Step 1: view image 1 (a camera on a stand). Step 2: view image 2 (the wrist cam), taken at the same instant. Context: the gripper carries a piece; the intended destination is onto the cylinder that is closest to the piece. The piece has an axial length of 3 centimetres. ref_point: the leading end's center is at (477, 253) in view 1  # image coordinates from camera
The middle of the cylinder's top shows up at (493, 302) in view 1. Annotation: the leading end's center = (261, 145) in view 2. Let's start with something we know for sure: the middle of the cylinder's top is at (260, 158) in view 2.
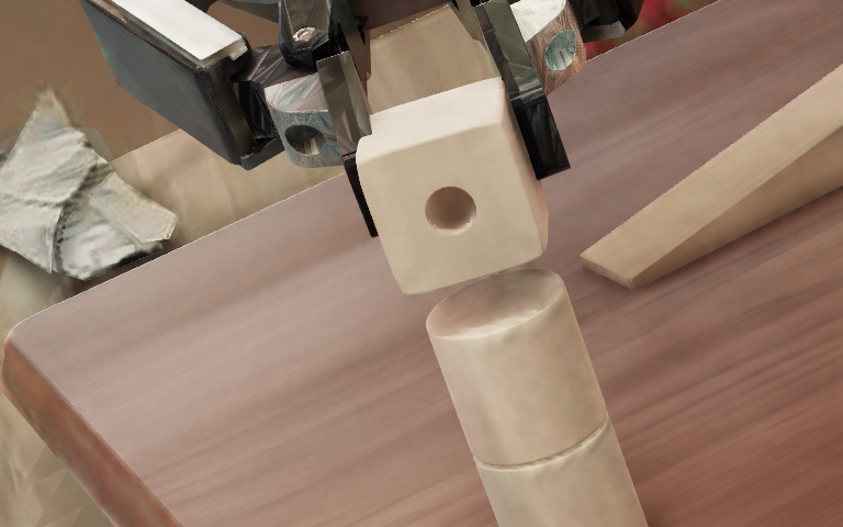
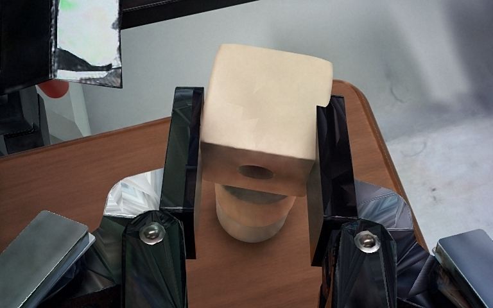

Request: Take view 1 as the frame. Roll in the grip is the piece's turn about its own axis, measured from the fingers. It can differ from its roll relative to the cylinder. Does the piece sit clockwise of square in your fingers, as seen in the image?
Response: Yes

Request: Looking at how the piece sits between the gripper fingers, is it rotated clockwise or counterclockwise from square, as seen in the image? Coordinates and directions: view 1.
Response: Clockwise

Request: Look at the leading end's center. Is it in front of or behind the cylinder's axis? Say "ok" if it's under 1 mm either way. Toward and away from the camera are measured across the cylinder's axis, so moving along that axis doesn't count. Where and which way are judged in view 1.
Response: ok
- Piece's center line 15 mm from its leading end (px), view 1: (453, 185)
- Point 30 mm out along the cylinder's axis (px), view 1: (446, 166)
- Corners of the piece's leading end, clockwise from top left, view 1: (410, 249), (550, 207), (549, 258), (402, 301)
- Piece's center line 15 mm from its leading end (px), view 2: (264, 124)
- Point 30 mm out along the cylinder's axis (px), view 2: (265, 115)
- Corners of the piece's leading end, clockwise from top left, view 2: (219, 94), (318, 111), (305, 199), (201, 181)
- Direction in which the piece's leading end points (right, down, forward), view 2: [-0.03, 0.36, 0.93]
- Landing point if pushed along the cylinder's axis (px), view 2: (259, 159)
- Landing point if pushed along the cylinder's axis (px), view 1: (494, 301)
